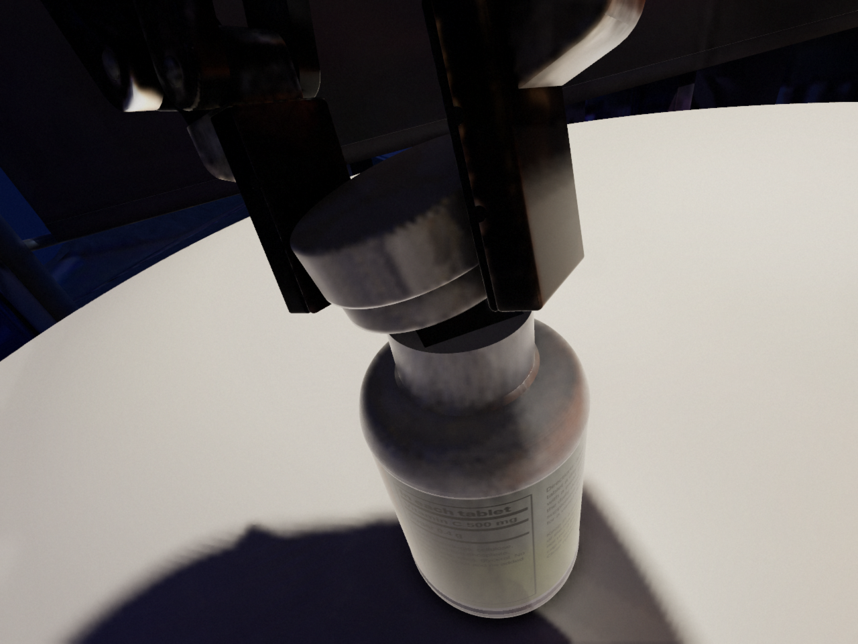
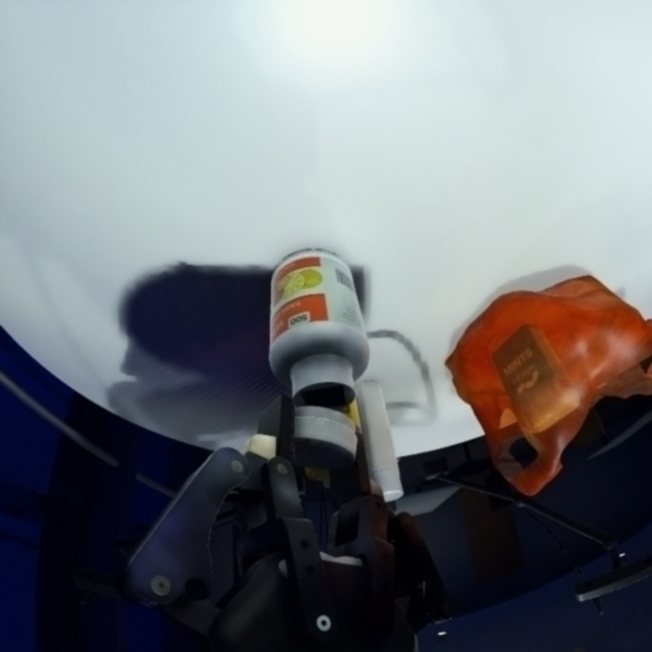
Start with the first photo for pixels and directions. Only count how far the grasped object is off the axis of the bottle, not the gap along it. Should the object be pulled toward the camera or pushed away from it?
pushed
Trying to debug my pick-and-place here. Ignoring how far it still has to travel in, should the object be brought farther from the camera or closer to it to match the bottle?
Farther
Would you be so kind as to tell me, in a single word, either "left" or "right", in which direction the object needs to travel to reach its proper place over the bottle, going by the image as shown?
right
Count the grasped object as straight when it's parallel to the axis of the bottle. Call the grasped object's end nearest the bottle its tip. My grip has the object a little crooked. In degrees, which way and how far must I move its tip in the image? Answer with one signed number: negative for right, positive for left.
14°
